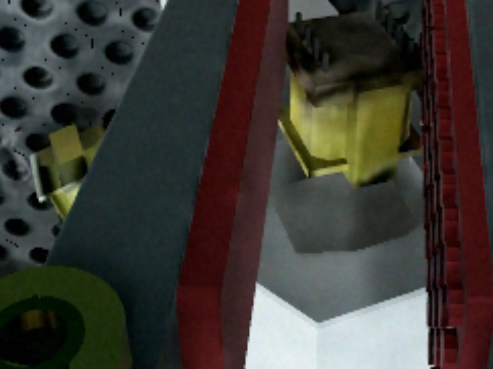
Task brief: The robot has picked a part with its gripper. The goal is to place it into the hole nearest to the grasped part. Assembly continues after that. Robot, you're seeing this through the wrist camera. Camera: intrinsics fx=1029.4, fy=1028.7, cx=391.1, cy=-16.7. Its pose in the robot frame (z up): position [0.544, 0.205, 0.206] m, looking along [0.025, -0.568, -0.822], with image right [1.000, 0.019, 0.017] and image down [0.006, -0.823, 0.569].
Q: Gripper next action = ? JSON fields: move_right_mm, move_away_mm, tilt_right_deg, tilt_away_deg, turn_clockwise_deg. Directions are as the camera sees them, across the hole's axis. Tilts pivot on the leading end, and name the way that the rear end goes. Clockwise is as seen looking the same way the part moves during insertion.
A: {"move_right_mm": -0.2, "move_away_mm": 5.4, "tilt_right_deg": -1, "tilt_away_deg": -8, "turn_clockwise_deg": -2}
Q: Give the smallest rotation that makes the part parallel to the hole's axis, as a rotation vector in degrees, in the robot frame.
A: [8, 0, 1]
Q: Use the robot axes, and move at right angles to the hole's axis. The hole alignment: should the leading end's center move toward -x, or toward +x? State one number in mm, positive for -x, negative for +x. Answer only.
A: 0.2
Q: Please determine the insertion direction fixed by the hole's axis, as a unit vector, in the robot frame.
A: [-0.03, -1.00, 0.00]
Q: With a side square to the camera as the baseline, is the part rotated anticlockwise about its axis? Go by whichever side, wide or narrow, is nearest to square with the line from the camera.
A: Yes
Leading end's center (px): (348, 142)
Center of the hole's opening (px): (345, 181)
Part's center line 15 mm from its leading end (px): (353, 37)
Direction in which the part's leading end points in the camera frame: [-0.06, 0.89, 0.45]
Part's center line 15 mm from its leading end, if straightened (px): (351, 47)
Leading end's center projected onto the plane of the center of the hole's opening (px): (346, 211)
